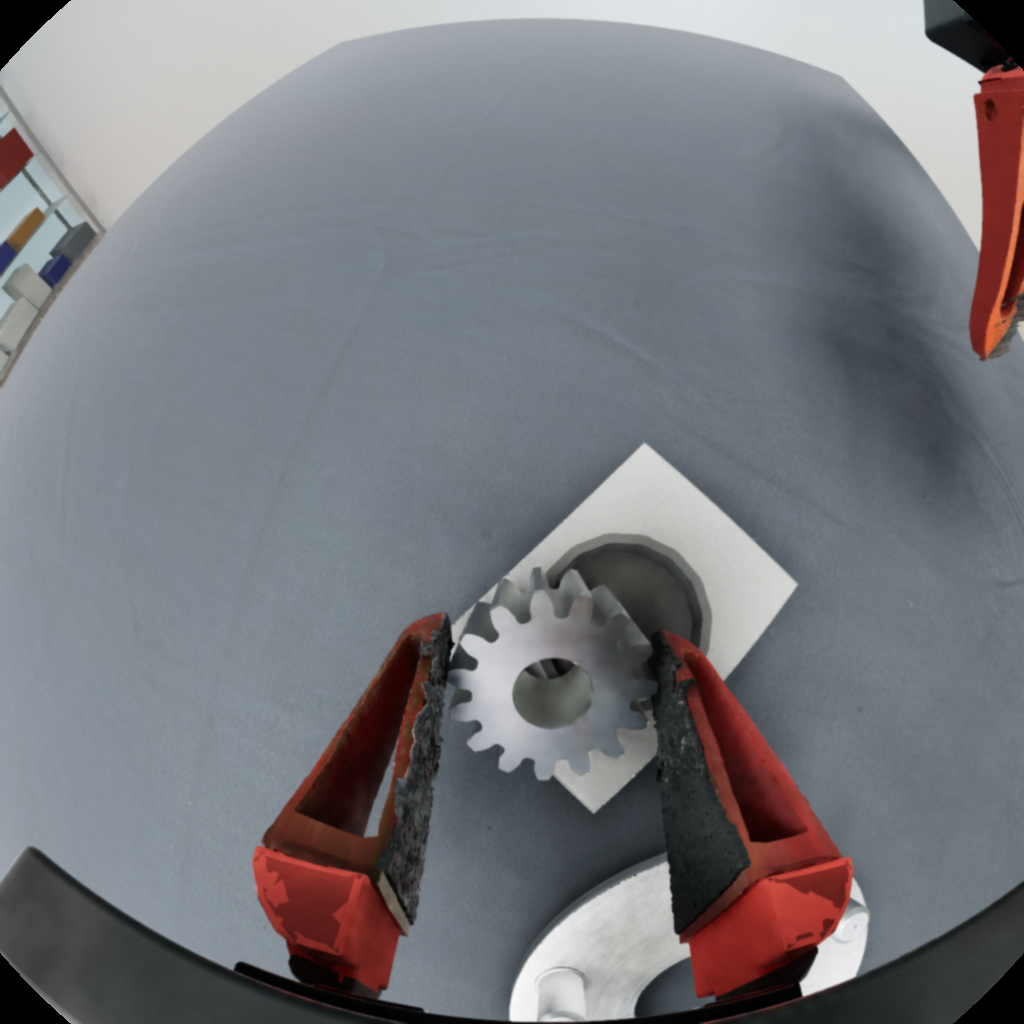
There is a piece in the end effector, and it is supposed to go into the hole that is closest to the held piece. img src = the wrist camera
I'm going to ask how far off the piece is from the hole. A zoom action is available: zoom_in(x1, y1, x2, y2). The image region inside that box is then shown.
zoom_in(230, 210, 740, 720)
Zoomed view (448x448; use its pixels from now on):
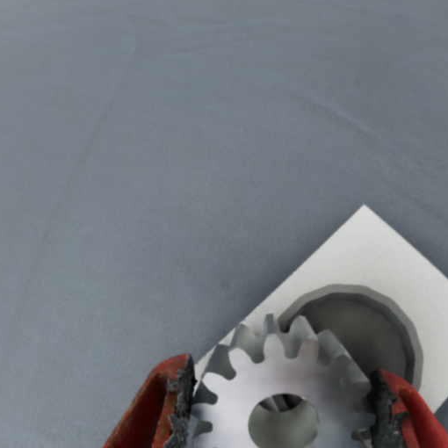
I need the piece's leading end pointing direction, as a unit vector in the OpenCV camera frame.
[0.03, -0.05, 1.00]
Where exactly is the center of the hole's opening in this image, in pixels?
(346,361)
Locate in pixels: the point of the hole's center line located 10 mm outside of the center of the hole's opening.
(351,357)
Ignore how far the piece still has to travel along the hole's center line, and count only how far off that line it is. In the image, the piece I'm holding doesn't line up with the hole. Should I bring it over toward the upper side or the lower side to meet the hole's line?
upper
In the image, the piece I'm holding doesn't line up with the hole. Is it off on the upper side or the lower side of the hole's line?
lower
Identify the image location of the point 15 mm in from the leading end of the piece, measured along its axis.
(281,407)
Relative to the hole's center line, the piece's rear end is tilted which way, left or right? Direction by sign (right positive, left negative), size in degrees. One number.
2
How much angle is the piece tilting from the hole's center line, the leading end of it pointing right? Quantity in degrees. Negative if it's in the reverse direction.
-2
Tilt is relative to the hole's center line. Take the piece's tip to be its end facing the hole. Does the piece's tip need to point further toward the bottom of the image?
Yes
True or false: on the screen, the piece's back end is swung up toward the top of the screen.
False
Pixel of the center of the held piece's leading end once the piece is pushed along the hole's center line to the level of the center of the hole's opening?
(279,388)
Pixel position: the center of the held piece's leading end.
(279,387)
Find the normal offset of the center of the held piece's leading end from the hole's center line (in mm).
22
